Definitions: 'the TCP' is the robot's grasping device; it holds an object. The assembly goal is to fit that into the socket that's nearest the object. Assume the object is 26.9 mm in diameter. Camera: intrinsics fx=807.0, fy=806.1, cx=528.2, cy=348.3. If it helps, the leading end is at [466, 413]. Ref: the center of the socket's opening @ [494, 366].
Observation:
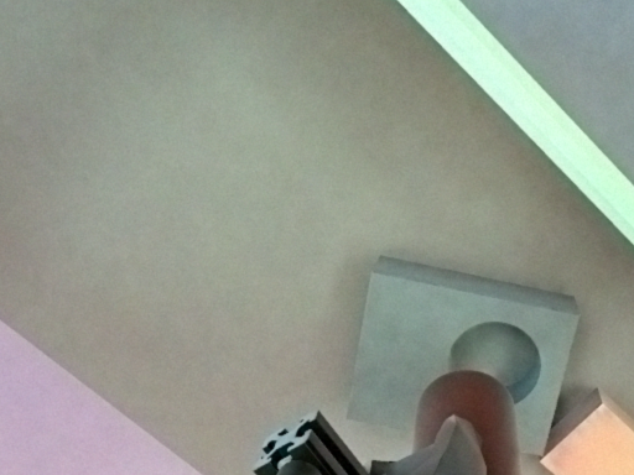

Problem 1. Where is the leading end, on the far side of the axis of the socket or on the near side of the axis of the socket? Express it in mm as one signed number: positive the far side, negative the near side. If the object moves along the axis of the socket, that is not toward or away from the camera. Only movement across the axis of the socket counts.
4.1
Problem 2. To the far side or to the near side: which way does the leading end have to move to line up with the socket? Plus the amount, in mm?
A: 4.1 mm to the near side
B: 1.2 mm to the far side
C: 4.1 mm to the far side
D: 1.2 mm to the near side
A
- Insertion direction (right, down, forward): [-0.05, -0.33, 0.94]
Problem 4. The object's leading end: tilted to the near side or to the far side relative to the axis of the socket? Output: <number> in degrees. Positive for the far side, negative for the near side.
-4
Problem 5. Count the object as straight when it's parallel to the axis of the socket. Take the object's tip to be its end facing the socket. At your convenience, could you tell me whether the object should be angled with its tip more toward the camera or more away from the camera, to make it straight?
Away
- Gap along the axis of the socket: 26.4 mm
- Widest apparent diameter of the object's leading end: 98 px
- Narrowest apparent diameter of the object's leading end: 86 px
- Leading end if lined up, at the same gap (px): [494, 400]
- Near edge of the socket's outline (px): [495, 321]
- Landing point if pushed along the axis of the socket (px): [468, 377]
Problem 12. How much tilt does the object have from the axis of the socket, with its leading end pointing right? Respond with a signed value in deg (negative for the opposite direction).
-2
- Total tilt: 4 degrees
